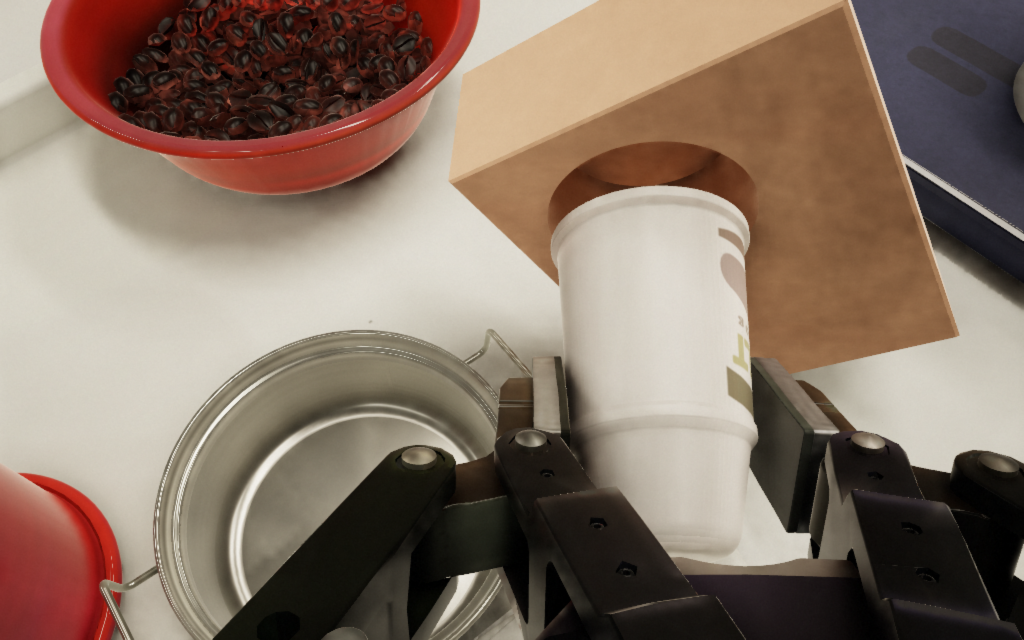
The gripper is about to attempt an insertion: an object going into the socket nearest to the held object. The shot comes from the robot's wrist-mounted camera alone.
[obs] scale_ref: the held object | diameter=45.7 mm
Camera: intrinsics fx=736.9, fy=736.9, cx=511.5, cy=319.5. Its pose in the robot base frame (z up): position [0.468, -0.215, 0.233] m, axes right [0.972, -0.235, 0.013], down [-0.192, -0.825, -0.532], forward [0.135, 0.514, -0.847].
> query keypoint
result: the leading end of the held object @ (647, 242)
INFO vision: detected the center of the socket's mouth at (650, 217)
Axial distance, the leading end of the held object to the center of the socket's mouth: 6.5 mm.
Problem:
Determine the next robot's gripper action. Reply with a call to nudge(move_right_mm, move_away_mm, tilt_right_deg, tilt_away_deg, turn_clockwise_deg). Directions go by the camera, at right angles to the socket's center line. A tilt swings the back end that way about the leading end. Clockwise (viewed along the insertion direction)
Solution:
nudge(1.0, -1.0, 0, -7, 0)

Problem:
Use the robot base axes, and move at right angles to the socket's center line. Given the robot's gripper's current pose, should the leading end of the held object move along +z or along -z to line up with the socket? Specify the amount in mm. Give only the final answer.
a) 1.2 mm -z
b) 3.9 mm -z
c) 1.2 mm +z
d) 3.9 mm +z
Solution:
c

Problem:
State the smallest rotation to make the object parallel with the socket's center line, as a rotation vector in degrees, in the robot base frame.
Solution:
[-6, 2, -2]

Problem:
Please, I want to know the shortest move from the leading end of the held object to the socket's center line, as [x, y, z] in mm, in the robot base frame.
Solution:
[0.8, -0.2, 1.2]
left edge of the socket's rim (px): (548, 225)
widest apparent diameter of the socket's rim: 212 px
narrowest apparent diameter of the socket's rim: 135 px
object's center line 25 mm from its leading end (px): (653, 338)
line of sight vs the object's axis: 59°
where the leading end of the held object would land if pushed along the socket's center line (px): (646, 220)
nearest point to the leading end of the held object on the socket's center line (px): (652, 239)
